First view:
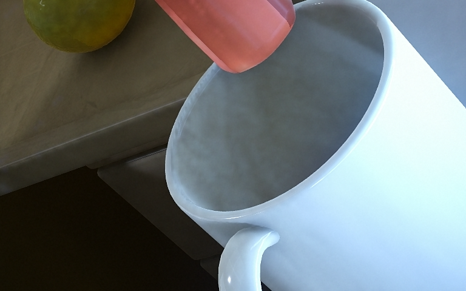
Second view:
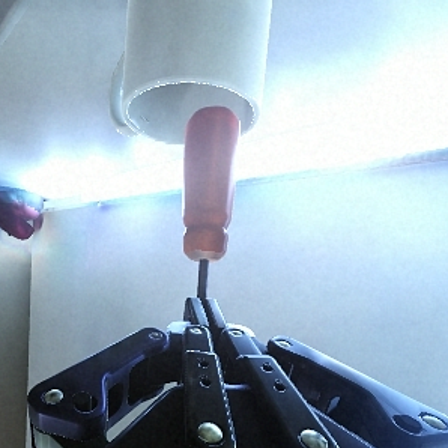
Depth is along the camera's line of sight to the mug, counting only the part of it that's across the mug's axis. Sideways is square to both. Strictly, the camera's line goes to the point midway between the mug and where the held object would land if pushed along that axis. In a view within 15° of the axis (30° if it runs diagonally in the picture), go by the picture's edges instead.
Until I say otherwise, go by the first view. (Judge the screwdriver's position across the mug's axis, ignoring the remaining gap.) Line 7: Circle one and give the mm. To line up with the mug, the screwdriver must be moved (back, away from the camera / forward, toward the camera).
Forward, toward the camera, 19.4 mm
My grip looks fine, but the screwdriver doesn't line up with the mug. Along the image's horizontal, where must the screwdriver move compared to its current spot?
To the left of it.
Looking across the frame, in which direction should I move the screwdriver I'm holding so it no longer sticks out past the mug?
To the left.
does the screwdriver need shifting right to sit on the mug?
no
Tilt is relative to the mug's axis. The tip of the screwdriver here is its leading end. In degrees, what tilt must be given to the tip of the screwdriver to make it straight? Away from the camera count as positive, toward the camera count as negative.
+11°
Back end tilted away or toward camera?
away
